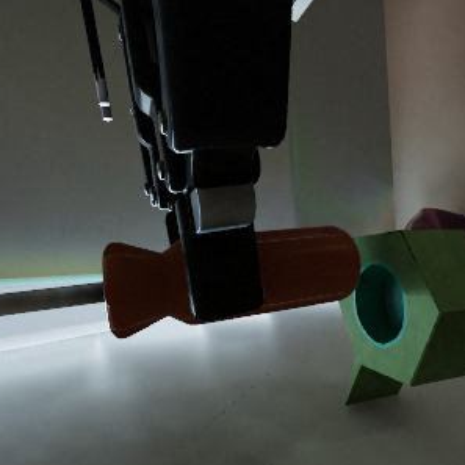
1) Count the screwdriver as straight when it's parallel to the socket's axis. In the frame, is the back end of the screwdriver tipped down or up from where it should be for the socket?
down

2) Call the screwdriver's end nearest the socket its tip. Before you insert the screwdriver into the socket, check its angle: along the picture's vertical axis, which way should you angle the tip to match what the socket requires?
Down

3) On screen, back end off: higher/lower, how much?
Lower, 4°

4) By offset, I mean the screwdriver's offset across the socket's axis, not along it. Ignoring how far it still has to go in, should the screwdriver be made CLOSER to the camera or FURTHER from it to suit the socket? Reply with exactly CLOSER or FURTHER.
CLOSER

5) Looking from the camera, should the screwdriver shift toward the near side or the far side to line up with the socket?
Near side

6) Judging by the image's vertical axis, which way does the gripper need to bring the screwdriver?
Down

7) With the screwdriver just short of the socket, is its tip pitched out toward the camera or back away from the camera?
Back away from the camera

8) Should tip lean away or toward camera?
toward
